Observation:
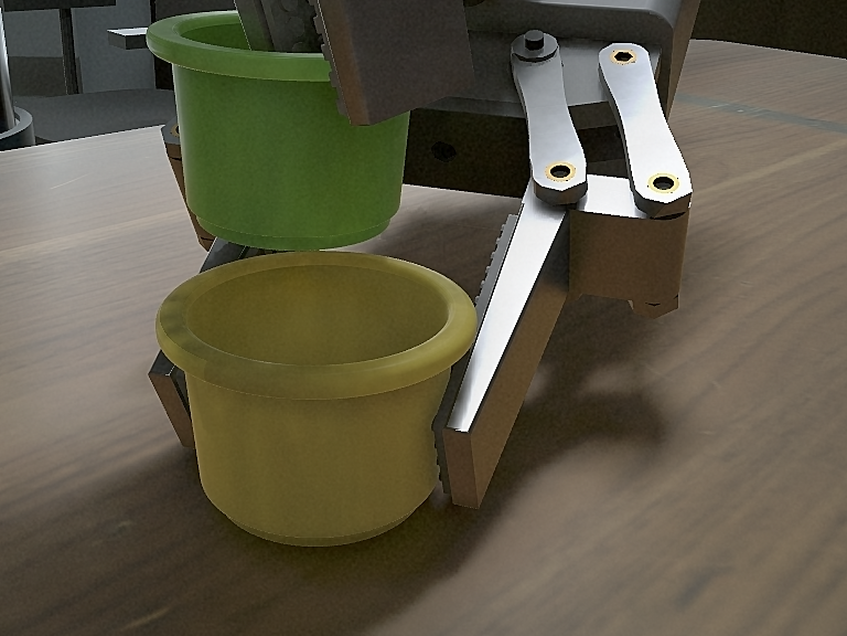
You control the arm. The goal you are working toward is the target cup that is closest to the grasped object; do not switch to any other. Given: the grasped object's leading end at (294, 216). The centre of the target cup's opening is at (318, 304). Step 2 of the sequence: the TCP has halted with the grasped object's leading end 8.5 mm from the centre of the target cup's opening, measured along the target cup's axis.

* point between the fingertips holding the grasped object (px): (370, 87)
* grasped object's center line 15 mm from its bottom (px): (294, 139)
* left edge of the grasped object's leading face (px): (196, 215)
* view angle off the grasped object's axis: 71 degrees
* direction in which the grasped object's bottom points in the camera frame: [-0.06, 0.91, 0.42]
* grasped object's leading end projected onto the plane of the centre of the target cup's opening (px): (295, 258)

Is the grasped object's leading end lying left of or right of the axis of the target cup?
left

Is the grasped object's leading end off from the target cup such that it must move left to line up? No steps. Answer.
no

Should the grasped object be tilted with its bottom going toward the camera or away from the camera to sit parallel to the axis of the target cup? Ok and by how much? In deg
toward, 1 degree

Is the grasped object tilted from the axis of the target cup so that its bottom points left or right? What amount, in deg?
left, 1 degree

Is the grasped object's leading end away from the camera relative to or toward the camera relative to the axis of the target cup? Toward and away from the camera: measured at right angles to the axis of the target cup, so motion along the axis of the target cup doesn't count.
away

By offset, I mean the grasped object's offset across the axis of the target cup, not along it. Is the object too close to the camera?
No.
